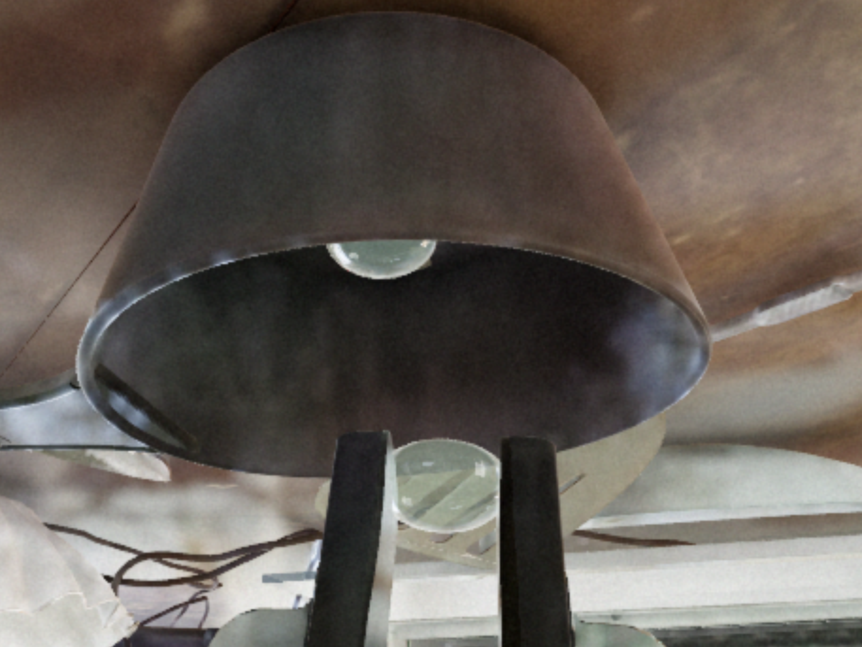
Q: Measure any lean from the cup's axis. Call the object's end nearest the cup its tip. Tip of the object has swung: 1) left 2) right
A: 2

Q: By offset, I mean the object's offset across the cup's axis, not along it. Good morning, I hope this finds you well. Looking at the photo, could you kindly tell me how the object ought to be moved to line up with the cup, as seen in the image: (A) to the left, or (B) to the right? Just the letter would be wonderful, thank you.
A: A

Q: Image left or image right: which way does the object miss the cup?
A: Image right

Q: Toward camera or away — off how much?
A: 3.0 mm away from the camera.

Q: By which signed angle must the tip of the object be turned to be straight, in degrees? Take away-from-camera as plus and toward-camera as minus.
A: -13°

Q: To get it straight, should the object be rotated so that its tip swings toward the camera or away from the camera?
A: Toward the camera

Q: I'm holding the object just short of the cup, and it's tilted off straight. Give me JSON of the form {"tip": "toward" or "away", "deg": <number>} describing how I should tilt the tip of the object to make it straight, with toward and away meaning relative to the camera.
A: {"tip": "toward", "deg": 13}
